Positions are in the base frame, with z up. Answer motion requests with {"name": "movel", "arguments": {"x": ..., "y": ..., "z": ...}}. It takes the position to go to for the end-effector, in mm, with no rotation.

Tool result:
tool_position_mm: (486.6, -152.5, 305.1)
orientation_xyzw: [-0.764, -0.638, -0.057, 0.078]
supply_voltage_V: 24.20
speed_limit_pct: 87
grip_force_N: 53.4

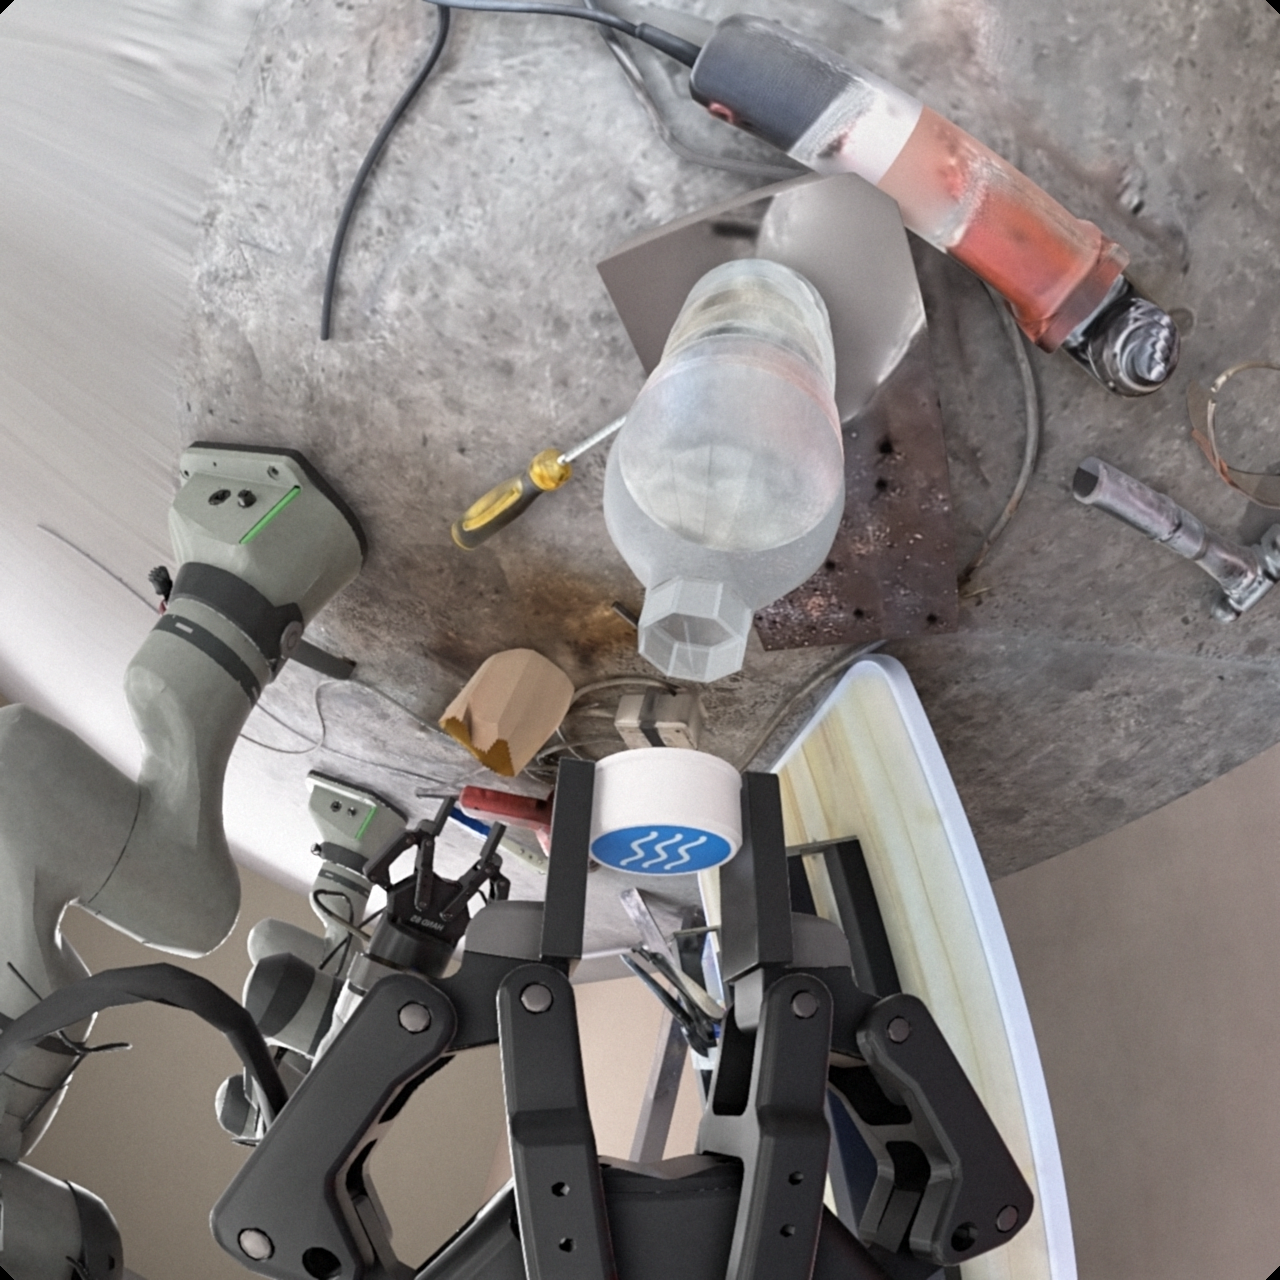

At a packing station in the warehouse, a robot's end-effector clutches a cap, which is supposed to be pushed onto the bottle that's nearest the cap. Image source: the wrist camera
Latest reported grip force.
53.4 N
